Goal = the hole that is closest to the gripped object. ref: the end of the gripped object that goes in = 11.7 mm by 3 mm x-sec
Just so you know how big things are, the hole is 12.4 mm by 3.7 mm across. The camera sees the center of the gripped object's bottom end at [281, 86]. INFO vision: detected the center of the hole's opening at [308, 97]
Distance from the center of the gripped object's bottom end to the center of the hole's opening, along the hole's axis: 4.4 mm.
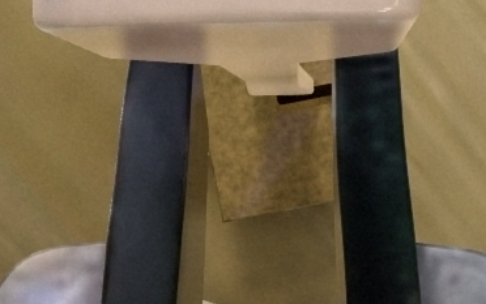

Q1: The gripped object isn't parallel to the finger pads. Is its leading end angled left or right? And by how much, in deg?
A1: 0°
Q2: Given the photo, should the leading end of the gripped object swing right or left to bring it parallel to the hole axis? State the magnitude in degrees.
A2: left, 1°
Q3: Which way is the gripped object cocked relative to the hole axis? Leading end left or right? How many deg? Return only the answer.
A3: right, 1°
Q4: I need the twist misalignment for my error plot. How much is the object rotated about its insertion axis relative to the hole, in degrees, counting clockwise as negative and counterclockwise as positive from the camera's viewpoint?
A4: -10°
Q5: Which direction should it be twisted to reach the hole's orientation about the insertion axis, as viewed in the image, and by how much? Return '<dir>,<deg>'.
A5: counterclockwise,10
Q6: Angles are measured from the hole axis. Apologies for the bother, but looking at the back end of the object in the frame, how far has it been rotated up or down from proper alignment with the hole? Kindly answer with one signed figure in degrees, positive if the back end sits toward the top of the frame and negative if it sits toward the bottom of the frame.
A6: +6°
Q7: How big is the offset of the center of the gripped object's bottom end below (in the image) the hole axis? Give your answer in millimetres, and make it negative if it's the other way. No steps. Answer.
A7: -2.3
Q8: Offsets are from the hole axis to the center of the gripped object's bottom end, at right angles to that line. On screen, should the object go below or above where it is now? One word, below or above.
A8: below
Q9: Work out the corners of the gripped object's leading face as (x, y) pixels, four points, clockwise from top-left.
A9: [251, 79], [310, 77], [311, 94], [251, 95]
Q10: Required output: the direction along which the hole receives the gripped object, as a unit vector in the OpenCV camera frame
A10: [0.03, -0.01, 1.00]
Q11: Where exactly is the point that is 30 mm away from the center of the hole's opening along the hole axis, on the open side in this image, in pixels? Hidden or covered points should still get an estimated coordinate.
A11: [311, 113]
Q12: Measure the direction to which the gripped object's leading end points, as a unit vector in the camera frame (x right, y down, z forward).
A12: [0.04, 0.10, 0.99]
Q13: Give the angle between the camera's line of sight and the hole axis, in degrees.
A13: 5°
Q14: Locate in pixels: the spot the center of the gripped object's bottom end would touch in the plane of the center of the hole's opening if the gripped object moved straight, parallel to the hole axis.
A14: [281, 85]
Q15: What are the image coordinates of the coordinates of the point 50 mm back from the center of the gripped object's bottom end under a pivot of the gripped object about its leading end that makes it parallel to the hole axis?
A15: [278, 113]
